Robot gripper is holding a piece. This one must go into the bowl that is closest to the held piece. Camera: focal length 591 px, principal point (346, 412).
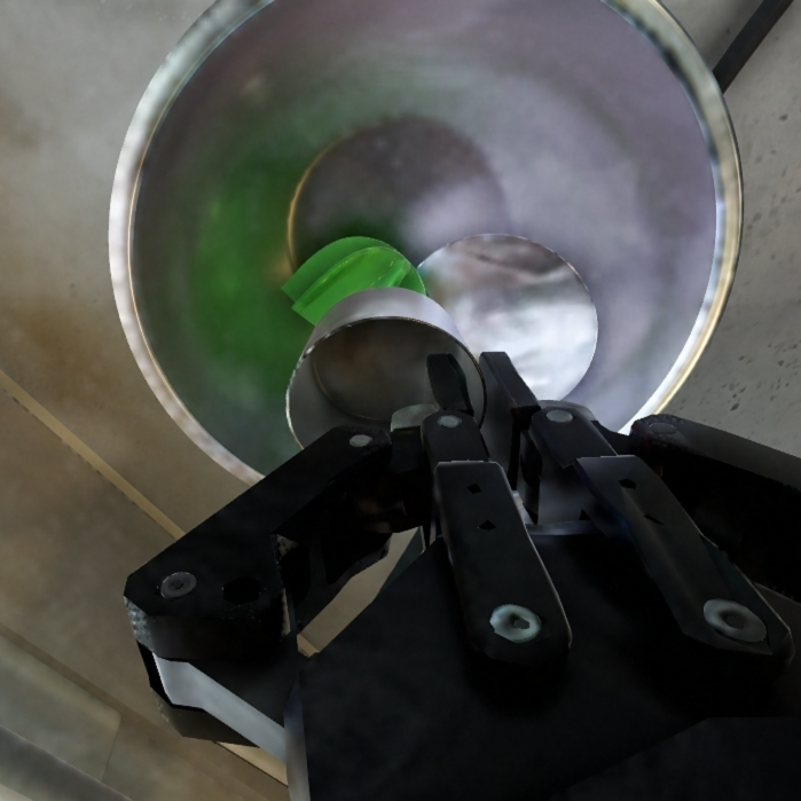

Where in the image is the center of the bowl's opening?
(418, 305)

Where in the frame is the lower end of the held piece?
(384, 357)

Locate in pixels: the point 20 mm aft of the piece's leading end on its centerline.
(387, 389)

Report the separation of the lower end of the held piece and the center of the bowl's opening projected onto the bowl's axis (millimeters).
19.0

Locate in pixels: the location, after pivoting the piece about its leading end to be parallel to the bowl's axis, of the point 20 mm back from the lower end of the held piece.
(386, 390)

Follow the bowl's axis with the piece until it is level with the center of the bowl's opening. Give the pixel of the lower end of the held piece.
(382, 331)

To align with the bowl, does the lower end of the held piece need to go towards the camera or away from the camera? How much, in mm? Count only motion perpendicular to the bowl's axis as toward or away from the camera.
7.2 mm towards

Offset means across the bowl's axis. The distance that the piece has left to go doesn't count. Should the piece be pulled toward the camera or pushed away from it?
pulled

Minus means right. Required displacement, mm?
-12.7 mm

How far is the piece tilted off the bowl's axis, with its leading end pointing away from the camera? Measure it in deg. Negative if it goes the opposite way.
+1
